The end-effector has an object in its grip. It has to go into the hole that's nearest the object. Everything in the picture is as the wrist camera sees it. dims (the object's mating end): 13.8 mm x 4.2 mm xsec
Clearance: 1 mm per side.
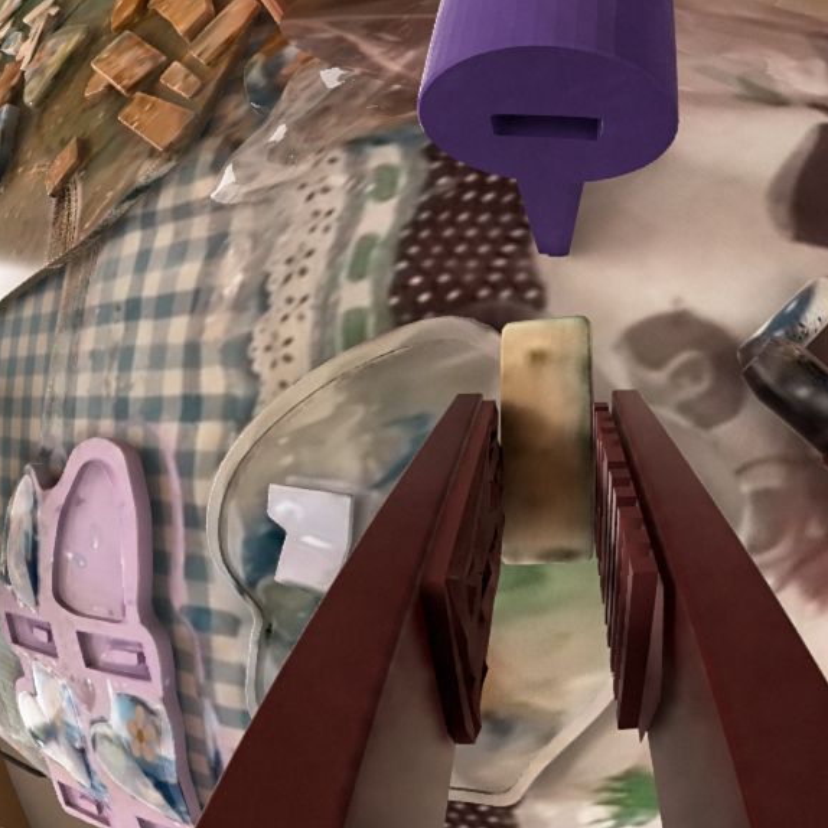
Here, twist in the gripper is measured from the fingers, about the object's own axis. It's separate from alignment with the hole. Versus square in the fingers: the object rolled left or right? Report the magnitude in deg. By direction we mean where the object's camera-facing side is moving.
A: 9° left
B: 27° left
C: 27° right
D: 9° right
A
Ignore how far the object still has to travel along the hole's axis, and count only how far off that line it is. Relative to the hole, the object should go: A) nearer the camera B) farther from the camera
A
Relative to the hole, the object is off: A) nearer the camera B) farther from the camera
B
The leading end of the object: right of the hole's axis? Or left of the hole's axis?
Right
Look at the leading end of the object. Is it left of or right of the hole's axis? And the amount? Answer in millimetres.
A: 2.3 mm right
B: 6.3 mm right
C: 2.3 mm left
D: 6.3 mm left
A
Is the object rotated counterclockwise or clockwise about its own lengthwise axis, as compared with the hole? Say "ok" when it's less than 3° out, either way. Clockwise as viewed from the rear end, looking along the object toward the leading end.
Counterclockwise
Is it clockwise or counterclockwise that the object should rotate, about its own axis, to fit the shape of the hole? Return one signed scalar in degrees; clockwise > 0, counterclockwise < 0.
8
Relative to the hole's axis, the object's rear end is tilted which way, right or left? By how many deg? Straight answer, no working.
Right, 5°
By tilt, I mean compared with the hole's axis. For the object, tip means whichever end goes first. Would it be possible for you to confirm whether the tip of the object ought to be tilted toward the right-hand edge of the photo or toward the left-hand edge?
It ought to be tilted toward the right-hand edge.
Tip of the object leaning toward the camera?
Yes
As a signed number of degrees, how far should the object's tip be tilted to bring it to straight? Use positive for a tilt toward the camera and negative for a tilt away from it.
-8°
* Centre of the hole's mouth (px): (546,126)
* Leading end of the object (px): (547,316)
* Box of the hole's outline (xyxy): [489, 114, 603, 140]
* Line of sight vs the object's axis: 85°
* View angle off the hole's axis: 57°
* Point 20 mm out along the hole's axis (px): (536,249)
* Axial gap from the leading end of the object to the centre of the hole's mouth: 27.2 mm
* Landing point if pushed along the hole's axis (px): (559,157)
